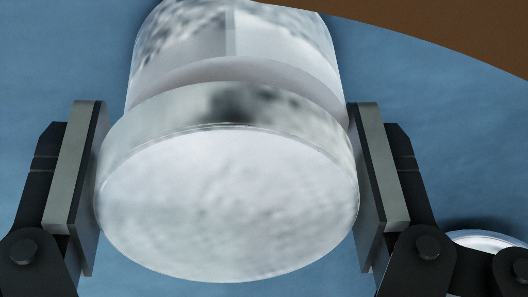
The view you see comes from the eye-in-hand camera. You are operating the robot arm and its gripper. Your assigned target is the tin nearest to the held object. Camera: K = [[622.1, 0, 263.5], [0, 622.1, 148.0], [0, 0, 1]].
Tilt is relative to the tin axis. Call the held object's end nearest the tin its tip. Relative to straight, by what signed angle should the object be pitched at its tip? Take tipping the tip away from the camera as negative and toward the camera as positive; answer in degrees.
-2.6°
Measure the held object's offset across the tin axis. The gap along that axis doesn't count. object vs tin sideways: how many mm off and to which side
2.5 mm, left
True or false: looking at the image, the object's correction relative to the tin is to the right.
True
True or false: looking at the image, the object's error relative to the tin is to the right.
False
